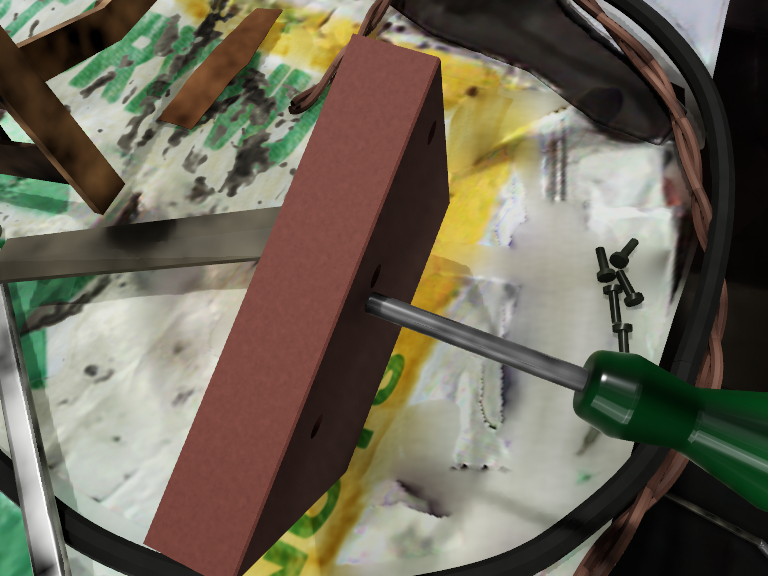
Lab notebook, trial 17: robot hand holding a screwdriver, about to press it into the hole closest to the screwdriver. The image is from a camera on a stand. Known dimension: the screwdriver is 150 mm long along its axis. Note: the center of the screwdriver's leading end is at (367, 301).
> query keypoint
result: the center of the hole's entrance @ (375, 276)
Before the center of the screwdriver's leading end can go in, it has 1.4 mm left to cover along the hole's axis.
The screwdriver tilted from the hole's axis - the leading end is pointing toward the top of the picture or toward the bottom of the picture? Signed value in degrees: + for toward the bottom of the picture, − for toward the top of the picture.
+1

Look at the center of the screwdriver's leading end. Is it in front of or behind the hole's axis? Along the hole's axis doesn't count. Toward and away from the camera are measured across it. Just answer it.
In front

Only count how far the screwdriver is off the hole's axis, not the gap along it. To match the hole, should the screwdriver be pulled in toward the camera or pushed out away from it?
Pushed out

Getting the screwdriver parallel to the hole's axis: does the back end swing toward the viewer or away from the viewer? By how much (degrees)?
0°
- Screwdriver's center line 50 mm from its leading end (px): (589, 382)
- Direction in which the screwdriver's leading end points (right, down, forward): [-0.92, -0.33, 0.19]
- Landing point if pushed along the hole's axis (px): (362, 299)
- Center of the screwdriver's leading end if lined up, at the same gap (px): (381, 278)
